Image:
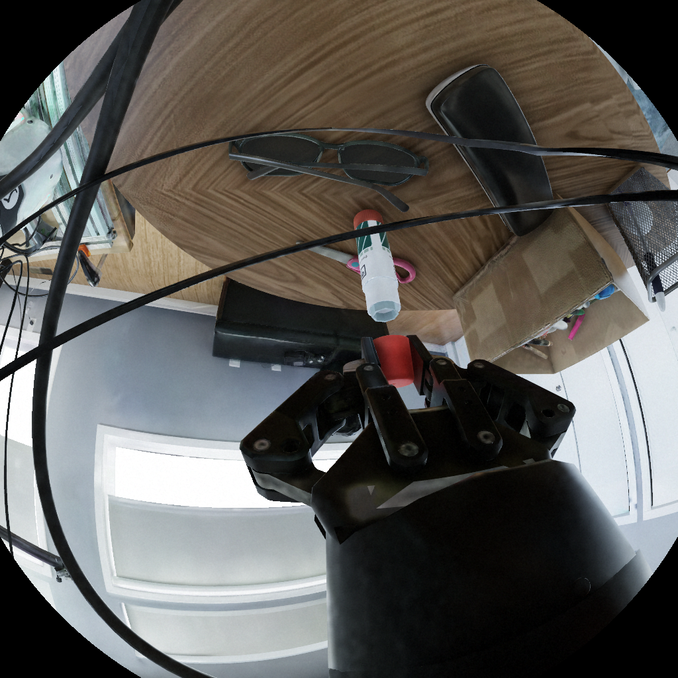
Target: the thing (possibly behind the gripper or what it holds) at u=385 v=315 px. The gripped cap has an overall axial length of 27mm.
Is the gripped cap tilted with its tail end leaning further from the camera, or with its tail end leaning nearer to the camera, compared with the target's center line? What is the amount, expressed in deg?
Further, 1.9°
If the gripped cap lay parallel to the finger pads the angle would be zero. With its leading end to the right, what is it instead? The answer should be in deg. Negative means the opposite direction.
-0.2
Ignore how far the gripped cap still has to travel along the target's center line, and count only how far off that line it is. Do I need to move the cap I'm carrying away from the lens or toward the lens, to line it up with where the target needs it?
I need to move it away from the lens.
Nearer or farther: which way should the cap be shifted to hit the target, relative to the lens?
Farther
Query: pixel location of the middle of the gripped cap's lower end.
x=389, y=343
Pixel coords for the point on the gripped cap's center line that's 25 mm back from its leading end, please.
x=393, y=381
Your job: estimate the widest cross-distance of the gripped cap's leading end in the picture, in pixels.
42 px
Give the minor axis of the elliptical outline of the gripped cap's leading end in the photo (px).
16 px
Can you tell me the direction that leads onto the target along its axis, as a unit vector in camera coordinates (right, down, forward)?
[-0.05, -0.90, 0.44]
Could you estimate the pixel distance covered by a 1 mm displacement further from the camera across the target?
0.7
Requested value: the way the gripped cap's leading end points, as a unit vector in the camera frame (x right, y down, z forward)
[-0.05, -0.91, 0.41]
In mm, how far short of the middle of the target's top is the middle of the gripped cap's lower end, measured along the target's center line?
22.9 mm
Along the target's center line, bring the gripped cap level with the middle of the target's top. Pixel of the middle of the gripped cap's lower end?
x=384, y=312
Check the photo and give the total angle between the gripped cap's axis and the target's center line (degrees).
1.9°
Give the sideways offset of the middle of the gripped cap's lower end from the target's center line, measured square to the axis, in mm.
3.9 mm
